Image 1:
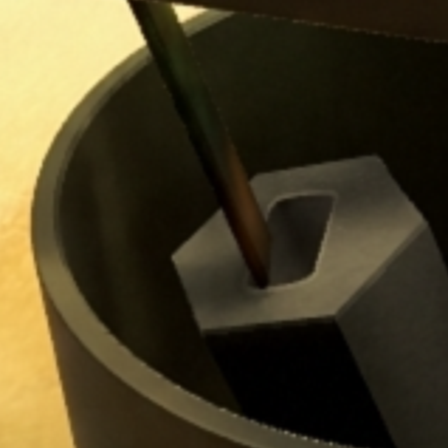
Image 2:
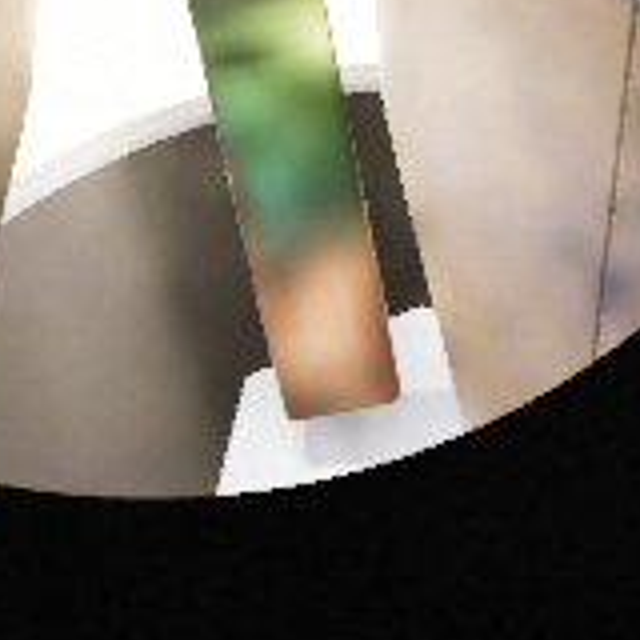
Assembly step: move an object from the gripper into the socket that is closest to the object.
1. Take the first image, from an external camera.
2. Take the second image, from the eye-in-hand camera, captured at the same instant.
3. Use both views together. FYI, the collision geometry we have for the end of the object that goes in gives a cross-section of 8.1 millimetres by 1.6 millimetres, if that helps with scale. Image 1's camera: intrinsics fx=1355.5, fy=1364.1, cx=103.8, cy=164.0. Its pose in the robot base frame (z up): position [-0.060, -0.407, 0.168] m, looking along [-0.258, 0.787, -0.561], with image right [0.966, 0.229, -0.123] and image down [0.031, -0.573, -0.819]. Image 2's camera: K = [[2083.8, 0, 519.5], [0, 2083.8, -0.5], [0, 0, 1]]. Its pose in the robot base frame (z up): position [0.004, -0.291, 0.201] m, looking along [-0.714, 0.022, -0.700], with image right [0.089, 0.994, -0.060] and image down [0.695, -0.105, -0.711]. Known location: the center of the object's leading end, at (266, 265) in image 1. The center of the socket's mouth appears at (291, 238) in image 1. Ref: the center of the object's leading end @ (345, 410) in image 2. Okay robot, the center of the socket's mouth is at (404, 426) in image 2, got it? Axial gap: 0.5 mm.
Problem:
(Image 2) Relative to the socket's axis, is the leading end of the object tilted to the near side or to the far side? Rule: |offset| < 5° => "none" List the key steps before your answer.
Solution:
Leading end at (345, 410)
30 mm back along its center line: (261, 34)
If it were straight, that would be at (268, 20)
The difference has a component of 11.2 px to the near side
At about 7.23 px/mm, that's 11.2 / 7.23 = 1.5 mm
Its back end leans asin(1.5 / 30) = 3° that way, so its leading end points to the far side
Final answer: none

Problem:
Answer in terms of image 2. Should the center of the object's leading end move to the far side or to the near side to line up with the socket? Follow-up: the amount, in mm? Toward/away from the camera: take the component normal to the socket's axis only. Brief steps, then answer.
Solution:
Image 2: leading end at (345, 410), socket at (404, 426)
Image 1: leading end at (266, 265), socket at (291, 238)
Let g be the gap along the axis, d the offset away from image 2's camera, and s the offset to the right in image 2
s ≈ -3.7 mm
In image 2 it looks 1.8 mm out along the axis: 0.79 g + 0.61 d + 0.01 s = 1.8
In image 1 it looks -3.3 mm across the axis (right is positive): -0.96 d + 0.27 s = -3.3
Solving: g = 0.5 mm, d = 2.4 mm
Final answer: Near side, 2.4 mm

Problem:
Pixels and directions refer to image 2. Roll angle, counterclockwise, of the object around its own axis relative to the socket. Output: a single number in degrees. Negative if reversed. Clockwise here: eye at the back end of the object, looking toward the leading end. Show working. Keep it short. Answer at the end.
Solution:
Across its leading end, its midline runs from (286, 422) to (403, 398)
Matched to the socket, that would run from (287, 415) to (403, 406)
So it's rolled about 10° counterclockwise
Final answer: 10

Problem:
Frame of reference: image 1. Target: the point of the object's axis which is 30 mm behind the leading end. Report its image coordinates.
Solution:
(158, 12)

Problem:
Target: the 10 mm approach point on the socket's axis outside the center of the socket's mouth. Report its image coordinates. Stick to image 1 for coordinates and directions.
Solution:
(254, 162)

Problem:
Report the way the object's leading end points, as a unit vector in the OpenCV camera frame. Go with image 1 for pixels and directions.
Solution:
[0.38, 0.77, 0.51]

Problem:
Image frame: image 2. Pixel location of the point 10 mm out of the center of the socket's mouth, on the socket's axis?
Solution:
(382, 304)

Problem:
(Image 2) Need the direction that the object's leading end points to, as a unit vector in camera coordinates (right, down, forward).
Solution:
[0.13, 0.86, 0.49]

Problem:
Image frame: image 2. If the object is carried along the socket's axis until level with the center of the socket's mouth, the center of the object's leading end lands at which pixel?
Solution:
(346, 416)

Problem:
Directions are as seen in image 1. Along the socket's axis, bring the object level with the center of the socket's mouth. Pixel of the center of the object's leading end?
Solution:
(268, 268)
